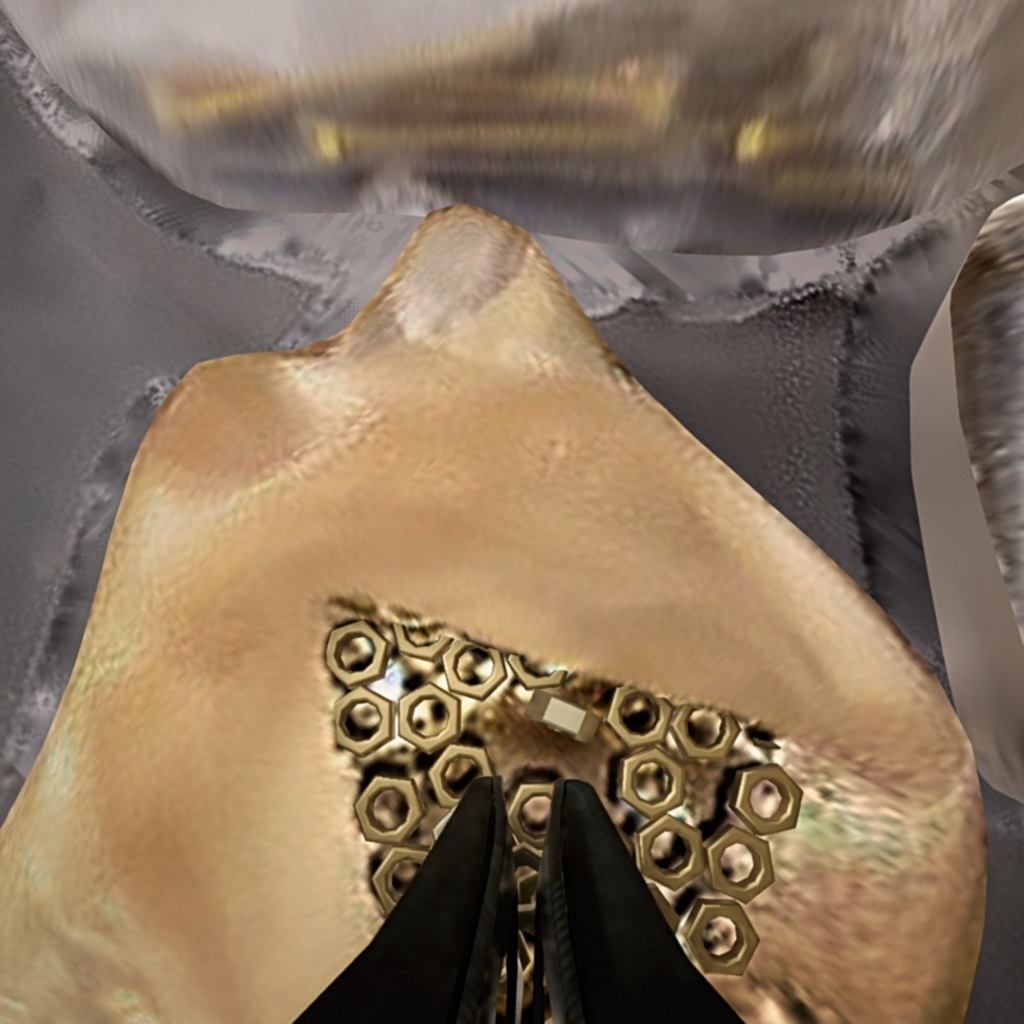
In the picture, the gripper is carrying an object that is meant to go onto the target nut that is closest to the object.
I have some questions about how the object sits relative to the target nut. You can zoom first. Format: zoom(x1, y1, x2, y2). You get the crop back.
zoom(300, 604, 720, 1024)
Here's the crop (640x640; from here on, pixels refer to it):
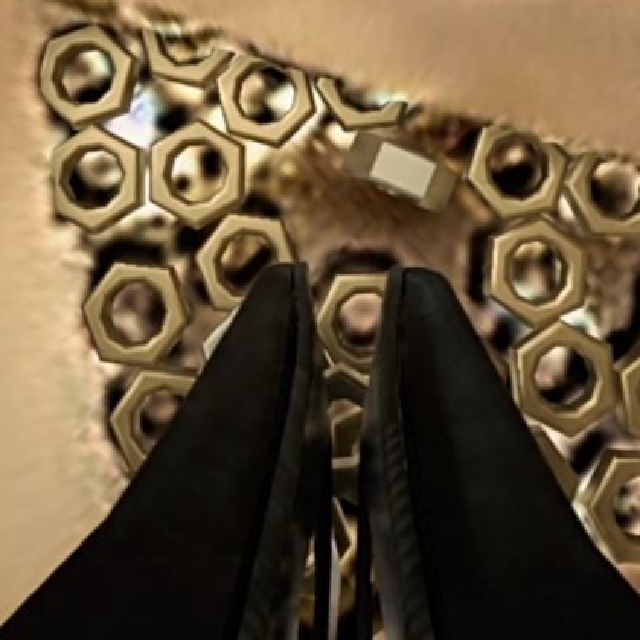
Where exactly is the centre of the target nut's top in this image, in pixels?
[294, 538]
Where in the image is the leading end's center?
[340, 424]
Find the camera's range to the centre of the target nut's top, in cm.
11.6 cm
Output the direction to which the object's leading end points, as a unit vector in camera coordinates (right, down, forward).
[0.02, 0.21, 0.98]
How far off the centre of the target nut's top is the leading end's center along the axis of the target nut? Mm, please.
Hard to tell from nearly end-on: about 1 to 14 mm. A look from the side would help.
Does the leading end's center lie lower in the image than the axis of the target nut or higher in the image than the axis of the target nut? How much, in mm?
9.0 mm higher
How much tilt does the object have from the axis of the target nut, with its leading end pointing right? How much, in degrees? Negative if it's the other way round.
1.3
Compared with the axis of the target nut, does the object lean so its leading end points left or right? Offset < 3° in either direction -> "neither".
neither
